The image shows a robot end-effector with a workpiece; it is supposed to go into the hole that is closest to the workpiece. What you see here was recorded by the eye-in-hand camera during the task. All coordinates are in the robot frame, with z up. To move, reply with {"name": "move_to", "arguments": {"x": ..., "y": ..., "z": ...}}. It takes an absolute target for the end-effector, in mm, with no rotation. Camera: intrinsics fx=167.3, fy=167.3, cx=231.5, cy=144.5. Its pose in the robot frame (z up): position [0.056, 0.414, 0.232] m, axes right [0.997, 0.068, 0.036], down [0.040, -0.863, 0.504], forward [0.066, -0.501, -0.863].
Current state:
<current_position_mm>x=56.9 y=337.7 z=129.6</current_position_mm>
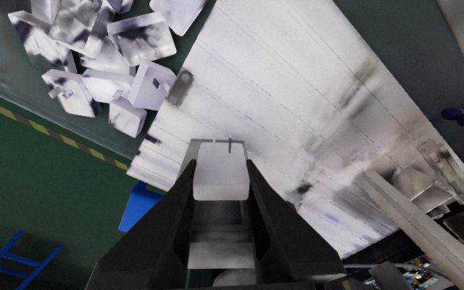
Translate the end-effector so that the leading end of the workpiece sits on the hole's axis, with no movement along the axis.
{"name": "move_to", "arguments": {"x": 54.4, "y": 337.7, "z": 131.8}}
